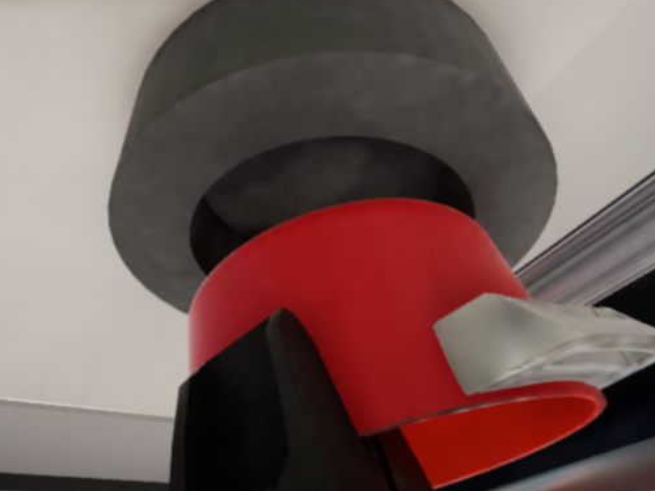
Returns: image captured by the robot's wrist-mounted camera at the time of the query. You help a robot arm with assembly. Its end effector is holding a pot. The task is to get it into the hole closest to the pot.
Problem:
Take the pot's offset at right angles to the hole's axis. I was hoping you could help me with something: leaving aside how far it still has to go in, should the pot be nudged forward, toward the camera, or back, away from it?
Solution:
back
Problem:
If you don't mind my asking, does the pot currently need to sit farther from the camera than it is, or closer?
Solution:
farther
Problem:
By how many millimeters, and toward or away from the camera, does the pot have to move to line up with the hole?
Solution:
5 mm away from the camera.
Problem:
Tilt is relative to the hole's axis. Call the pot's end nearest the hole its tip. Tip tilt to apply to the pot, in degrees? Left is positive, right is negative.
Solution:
-10°
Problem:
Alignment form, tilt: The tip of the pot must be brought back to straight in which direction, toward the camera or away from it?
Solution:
The tip must be brought back 4° away from the camera.
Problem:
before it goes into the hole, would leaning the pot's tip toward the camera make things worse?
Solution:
yes
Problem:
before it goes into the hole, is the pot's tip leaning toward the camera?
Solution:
yes
